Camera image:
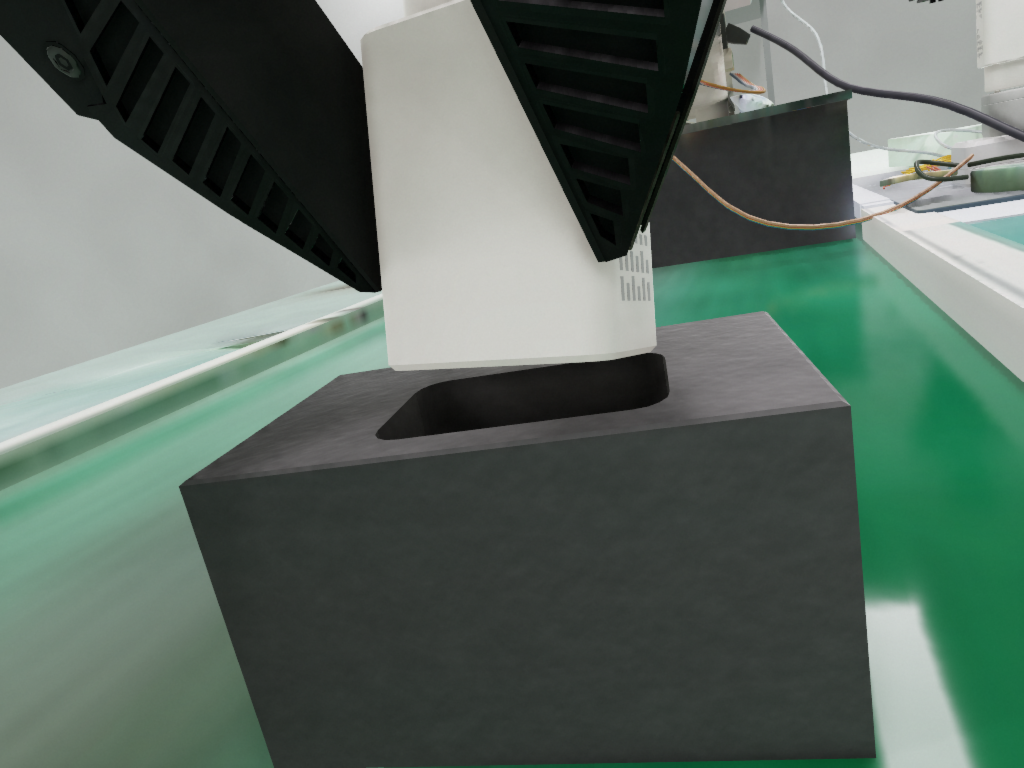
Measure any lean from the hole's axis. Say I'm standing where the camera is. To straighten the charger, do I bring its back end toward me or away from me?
Toward
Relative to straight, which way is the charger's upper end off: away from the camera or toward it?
Its upper end is off away from the camera.
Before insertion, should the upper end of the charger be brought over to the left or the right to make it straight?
left
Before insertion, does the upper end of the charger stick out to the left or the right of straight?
right
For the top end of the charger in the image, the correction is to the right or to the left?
left
